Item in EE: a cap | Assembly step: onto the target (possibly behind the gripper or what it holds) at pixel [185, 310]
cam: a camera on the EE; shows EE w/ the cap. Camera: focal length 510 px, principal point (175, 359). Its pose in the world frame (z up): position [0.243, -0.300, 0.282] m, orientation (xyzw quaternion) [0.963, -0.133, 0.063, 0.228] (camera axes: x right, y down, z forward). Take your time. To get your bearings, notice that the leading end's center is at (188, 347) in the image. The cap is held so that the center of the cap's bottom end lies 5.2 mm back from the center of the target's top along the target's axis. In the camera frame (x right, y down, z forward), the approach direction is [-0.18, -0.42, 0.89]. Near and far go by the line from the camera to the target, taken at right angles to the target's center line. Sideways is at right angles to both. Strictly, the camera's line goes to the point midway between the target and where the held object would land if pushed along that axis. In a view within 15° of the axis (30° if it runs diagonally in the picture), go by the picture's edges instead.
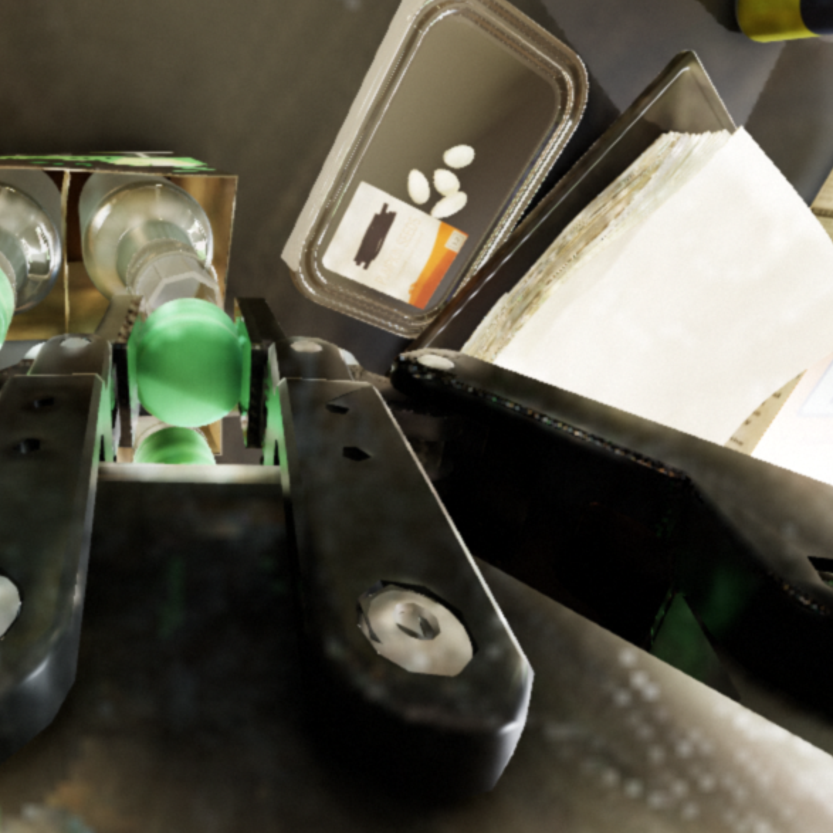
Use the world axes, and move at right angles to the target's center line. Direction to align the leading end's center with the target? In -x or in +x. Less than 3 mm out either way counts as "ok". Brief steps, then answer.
Move right ≈ 3.7 mm, along [0.97, 0.23, 0.00]
Move away from the camera ≈ -6.7 mm, along [0.23, -0.97, 0.00]
x: 3.7 × 0.97 + -6.7 × 0.23 = 2.0 mm
Final answer: ok

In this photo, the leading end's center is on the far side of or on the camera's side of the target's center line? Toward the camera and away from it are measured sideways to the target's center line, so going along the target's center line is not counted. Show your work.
Leading end at (188, 347), target at (185, 310)
Gap along the axis ≈ 5.2 mm
Pushed straight on, it lands at (184, 339)
Its miss has a component of 24.3 px away from the camera
Scale that way ≈ 3.63 px/mm
Offset = 24.3 / 3.63 = 6.7 mm
Final answer: far side

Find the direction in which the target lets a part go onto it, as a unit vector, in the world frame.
[0.00, 0.00, -1.00]

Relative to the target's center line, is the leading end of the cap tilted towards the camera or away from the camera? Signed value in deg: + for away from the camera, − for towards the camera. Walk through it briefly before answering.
Leading end at (188, 347)
10 mm back along its center line: (188, 362)
If it were straight, that would be at (197, 365)
The difference has a component of 6.0 px towards the camera
At about 3.86 px/mm, that's 6.0 / 3.86 = 1.6 mm
Its back end leans asin(1.6 / 10) = 9° that way, so its leading end points away from the camera
Final answer: +9

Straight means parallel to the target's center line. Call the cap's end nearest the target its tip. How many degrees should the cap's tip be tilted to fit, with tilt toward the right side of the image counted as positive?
-8°

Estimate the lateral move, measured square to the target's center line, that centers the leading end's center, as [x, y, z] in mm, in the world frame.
[2.0, 7.4, 0.0]
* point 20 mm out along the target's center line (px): (204, 342)
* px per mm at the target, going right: 4.0
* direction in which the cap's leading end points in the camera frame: [0.01, -0.36, 0.93]
